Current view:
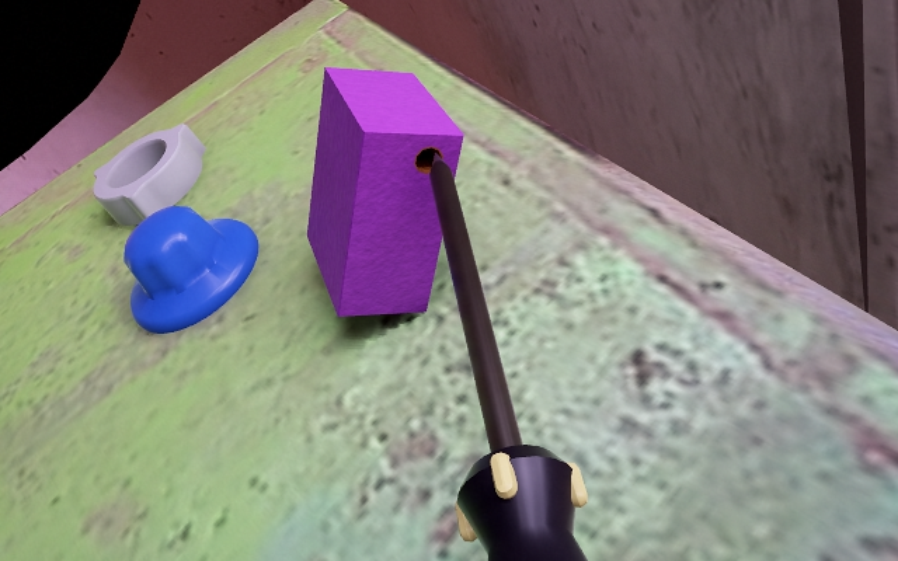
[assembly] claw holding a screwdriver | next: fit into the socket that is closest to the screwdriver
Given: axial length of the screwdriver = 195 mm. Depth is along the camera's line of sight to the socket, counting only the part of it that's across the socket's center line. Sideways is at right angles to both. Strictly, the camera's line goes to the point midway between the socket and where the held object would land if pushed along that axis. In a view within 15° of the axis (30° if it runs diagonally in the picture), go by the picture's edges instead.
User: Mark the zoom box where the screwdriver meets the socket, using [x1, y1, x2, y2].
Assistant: [360, 90, 520, 250]
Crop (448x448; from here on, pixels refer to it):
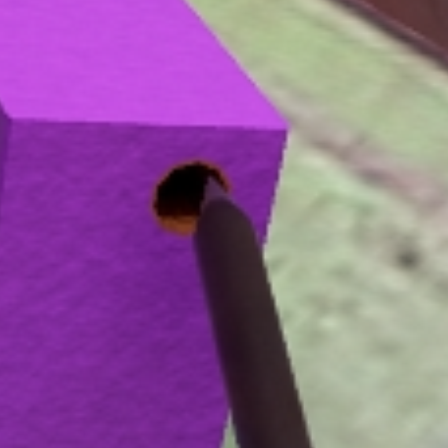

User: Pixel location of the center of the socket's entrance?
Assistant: [190, 197]

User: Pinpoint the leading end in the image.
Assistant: [209, 173]

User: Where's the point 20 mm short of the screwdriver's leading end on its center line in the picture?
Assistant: [240, 305]

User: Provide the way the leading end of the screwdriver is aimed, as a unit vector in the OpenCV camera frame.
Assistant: [-0.15, -0.69, 0.71]

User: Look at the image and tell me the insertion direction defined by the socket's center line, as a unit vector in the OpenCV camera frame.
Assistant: [-0.33, -0.56, 0.76]

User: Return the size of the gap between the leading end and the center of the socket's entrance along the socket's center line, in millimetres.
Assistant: 4

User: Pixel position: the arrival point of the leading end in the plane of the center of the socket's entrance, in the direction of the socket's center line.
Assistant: [196, 156]

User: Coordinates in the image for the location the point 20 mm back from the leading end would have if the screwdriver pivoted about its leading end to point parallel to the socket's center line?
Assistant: [283, 274]

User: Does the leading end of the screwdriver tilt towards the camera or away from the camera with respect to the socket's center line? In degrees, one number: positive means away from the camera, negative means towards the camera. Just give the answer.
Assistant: -1.1

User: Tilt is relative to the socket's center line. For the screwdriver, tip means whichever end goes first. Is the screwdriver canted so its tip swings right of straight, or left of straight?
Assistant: Right

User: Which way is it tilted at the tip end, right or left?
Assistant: right

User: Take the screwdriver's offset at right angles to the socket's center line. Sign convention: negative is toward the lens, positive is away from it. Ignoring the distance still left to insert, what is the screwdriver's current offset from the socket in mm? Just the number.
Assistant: -3

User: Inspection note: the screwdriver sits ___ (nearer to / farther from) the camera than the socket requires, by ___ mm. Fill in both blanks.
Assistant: Nearer to, 3 mm

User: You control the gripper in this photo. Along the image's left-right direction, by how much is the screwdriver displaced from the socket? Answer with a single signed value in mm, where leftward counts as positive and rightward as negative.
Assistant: -3 mm
